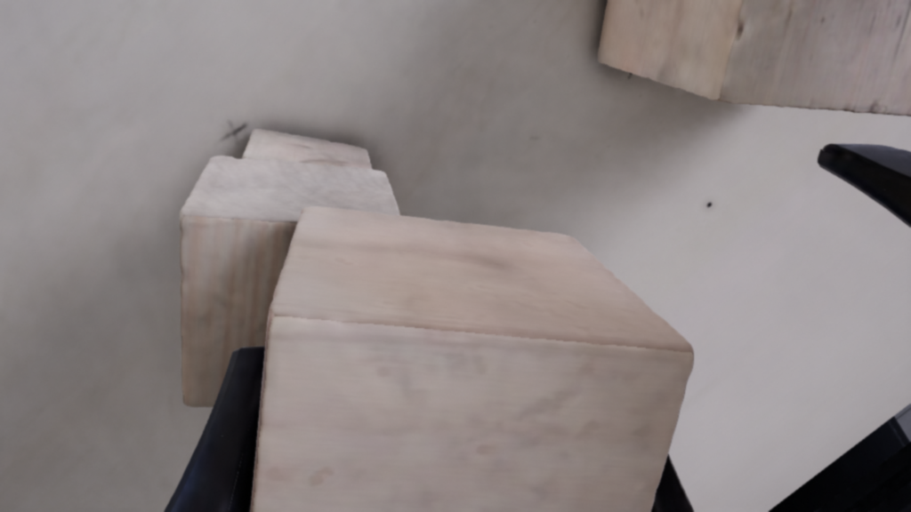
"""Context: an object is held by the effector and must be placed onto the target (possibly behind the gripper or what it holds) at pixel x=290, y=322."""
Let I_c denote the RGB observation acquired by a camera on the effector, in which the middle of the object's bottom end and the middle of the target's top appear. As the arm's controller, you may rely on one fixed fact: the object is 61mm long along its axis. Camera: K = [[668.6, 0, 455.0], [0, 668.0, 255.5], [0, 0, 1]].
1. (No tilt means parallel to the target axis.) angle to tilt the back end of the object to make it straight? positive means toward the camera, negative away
-6°
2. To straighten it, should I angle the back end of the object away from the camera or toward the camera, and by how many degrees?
Away from the camera, 6 degrees
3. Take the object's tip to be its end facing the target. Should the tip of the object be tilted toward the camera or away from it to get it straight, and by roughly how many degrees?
Toward the camera, 6°
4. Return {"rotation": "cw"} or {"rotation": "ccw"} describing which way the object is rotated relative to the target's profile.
{"rotation": "cw"}
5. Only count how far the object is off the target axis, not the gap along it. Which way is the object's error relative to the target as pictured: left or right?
Right
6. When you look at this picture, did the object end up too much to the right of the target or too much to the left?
right
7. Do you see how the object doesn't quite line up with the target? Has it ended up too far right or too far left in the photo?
It's ended up too far right.
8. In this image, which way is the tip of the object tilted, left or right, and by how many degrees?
Right, 2 degrees
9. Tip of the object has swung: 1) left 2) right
2
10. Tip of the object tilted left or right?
Right
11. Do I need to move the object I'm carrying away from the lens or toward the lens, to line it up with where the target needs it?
I need to move it toward the lens.
